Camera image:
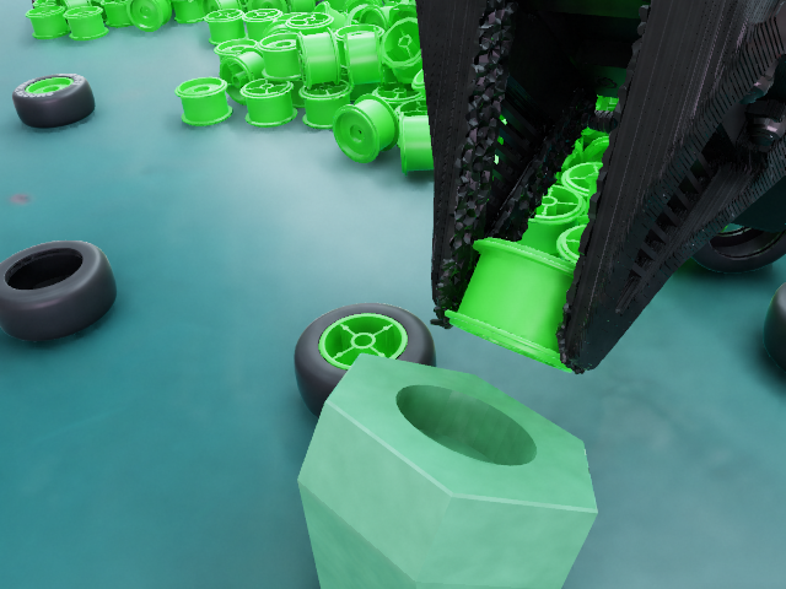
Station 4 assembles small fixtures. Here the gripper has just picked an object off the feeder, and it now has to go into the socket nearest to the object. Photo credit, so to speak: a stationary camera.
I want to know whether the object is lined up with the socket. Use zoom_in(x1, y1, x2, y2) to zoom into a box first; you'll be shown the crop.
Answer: zoom_in(330, 190, 670, 530)
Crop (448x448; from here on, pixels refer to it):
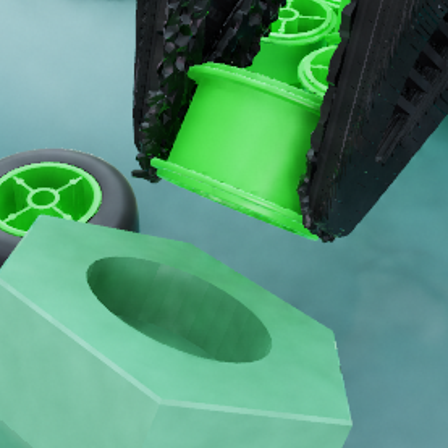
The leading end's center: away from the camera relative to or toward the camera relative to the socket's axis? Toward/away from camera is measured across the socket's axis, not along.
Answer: away
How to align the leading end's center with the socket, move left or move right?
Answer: left
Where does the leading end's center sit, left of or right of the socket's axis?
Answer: right
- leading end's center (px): (235, 207)
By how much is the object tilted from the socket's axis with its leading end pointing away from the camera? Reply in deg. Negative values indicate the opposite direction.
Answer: -17
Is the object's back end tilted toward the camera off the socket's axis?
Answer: no
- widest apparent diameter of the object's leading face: 193 px
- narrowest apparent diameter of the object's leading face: 6 px
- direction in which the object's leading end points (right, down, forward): [-0.38, 0.92, -0.04]
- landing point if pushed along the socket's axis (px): (194, 302)
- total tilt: 17 degrees
